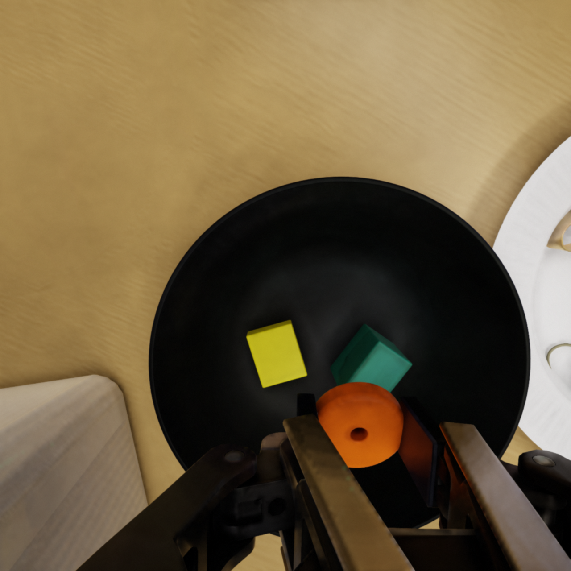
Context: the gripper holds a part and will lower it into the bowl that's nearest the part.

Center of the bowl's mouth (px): (337, 372)
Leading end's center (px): (355, 416)
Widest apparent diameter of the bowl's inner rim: 373 px
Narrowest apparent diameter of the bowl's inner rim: 358 px
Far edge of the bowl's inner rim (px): (392, 534)
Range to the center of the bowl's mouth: 18.9 cm
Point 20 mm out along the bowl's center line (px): (343, 388)
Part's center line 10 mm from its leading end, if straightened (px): (359, 428)

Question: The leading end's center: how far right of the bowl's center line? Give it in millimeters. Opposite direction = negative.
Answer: 1.0

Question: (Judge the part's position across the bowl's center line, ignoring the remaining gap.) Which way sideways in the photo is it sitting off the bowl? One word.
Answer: right

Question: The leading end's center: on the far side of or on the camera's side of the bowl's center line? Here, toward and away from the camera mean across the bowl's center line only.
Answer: Far side

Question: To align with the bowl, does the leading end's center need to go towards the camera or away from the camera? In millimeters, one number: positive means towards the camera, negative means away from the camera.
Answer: 12.3

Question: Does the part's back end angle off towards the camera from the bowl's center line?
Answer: No

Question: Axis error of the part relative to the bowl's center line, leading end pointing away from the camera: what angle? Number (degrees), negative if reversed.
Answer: -16
